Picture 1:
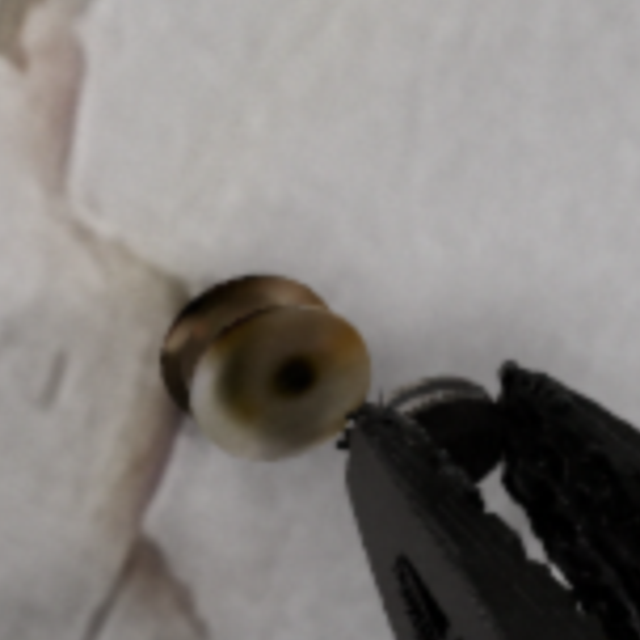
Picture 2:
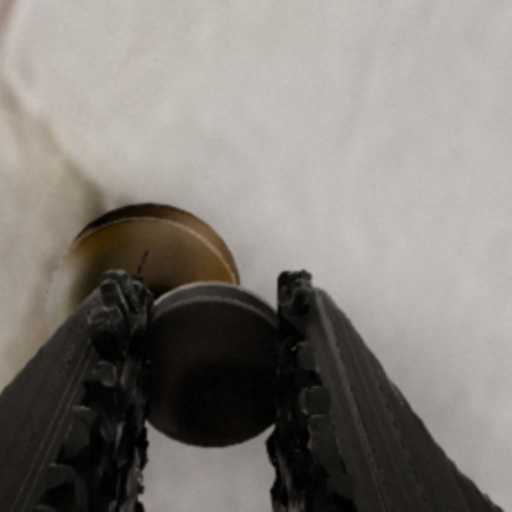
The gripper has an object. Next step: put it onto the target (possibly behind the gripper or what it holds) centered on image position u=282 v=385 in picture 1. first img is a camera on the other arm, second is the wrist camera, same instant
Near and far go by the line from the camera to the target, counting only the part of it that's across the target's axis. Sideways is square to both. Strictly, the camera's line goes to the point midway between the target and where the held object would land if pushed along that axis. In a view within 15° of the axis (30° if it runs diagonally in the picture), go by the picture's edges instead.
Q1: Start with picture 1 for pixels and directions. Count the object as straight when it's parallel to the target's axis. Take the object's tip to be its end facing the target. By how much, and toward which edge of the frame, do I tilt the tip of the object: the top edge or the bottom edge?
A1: 5° toward the bottom edge

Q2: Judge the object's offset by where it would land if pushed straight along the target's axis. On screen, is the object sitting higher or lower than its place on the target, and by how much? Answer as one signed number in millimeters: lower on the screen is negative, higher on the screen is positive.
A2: +8 mm

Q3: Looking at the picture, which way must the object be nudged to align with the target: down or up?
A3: Down

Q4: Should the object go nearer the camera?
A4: Yes

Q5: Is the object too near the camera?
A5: No

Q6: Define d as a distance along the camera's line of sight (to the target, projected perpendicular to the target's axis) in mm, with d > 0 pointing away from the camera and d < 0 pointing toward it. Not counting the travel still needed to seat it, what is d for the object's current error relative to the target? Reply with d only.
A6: 3

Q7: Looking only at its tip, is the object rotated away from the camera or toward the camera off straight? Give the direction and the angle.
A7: Toward the camera, 9°
